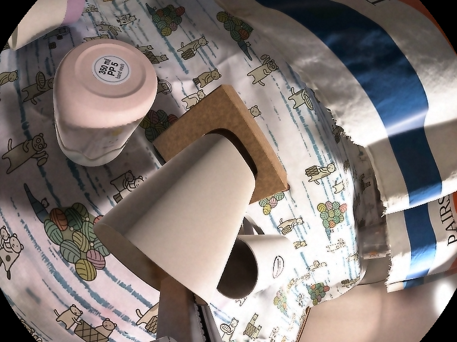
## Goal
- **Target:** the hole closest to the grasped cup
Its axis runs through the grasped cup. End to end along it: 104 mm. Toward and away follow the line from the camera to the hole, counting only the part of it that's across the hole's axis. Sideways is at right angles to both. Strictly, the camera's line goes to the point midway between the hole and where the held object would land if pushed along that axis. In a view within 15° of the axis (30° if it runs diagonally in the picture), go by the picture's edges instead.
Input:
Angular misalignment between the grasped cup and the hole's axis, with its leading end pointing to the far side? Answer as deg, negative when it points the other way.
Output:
-8
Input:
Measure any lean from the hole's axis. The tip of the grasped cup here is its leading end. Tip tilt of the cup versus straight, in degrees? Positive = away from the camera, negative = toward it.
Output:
-8°
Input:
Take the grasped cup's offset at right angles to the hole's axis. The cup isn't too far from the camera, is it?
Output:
No, it isn't.
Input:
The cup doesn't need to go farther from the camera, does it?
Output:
Yes, it does.
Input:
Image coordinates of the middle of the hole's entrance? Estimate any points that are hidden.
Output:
[218, 166]
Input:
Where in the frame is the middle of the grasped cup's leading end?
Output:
[214, 171]
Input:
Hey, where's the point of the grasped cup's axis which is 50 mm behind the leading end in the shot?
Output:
[186, 208]
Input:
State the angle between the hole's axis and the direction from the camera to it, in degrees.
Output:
31 degrees
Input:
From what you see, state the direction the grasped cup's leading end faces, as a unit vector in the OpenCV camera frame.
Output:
[0.34, -0.52, 0.79]
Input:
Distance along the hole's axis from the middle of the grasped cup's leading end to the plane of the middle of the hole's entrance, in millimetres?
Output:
17.9 mm
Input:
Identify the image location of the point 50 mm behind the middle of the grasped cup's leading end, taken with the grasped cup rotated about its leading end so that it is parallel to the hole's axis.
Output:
[191, 204]
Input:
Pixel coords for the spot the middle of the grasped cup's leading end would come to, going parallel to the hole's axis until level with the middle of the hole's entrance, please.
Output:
[220, 163]
